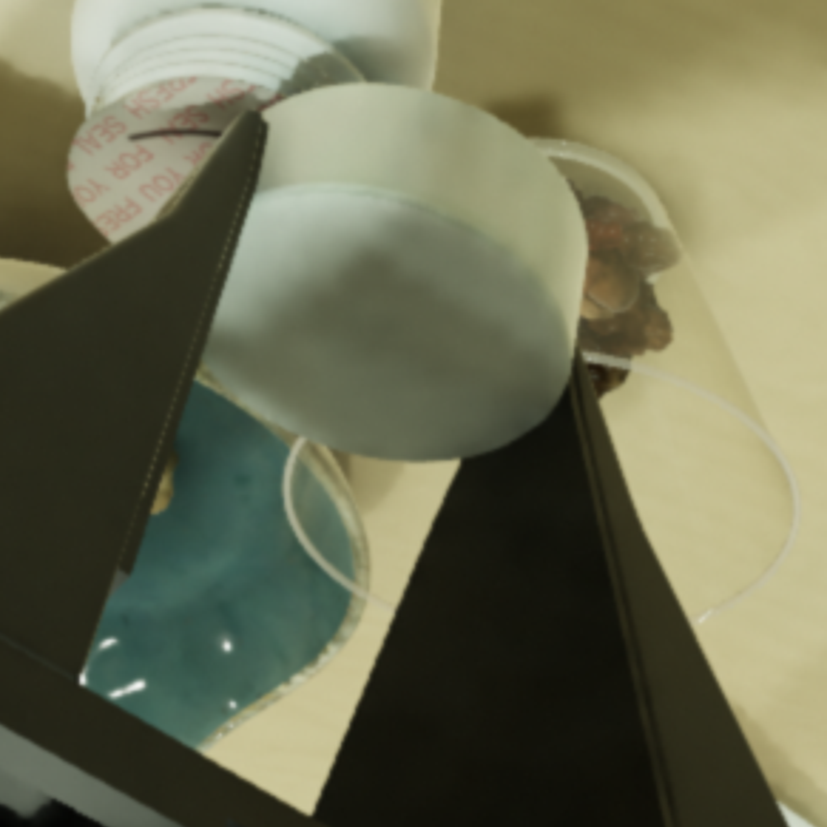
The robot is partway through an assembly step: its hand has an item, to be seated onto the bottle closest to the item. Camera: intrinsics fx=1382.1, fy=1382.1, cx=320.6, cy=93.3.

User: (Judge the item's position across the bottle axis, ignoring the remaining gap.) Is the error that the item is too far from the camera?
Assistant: No
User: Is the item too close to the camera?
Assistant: Yes.
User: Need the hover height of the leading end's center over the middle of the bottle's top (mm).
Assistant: 5.3 mm
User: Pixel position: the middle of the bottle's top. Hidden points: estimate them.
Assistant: [217, 197]
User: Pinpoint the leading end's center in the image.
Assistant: [397, 229]
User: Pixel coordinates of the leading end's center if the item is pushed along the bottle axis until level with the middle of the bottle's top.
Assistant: [400, 198]
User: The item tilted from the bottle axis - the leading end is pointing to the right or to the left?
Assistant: Right
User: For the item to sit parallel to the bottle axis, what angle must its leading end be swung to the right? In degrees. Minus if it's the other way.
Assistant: -7
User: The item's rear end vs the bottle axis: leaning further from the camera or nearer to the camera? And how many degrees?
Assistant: 0°
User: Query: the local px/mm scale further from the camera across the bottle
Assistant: 5.7
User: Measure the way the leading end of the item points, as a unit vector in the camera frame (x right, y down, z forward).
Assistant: [0.24, -0.62, 0.75]
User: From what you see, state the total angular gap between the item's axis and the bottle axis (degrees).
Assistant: 7°
